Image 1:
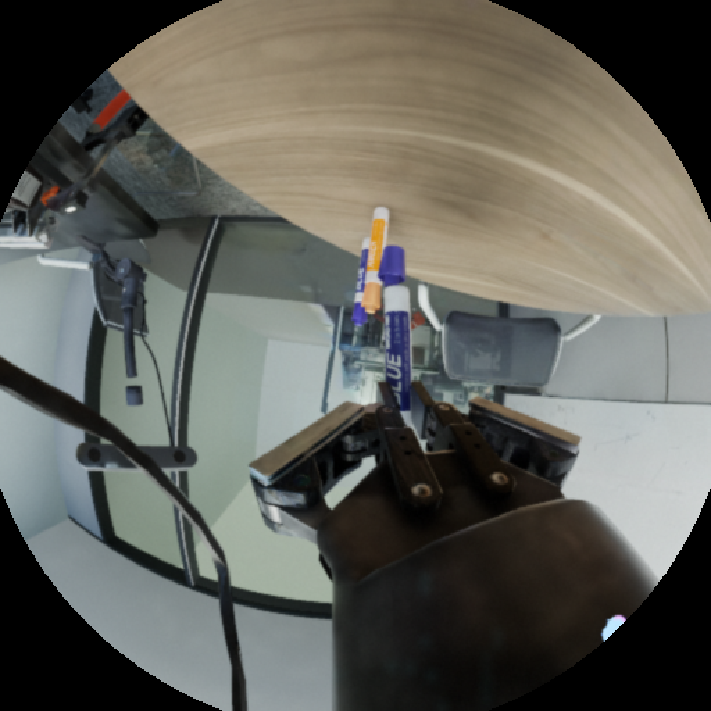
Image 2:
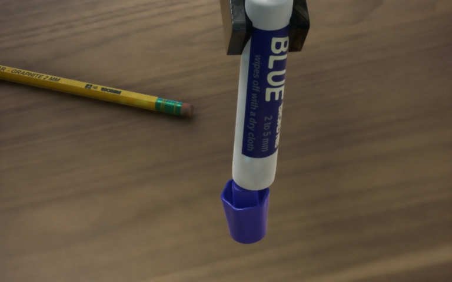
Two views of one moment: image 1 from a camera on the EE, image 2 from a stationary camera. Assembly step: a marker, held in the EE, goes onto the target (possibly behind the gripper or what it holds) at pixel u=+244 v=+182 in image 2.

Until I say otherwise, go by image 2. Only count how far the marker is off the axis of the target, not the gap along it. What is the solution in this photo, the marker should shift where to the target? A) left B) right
A
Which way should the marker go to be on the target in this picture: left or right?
left
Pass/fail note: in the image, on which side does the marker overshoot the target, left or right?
Right
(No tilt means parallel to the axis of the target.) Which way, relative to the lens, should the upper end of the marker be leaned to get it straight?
Toward the lens
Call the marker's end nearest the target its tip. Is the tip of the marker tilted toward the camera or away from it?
toward
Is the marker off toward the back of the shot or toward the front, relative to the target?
Toward the back
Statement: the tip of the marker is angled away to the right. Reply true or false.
false
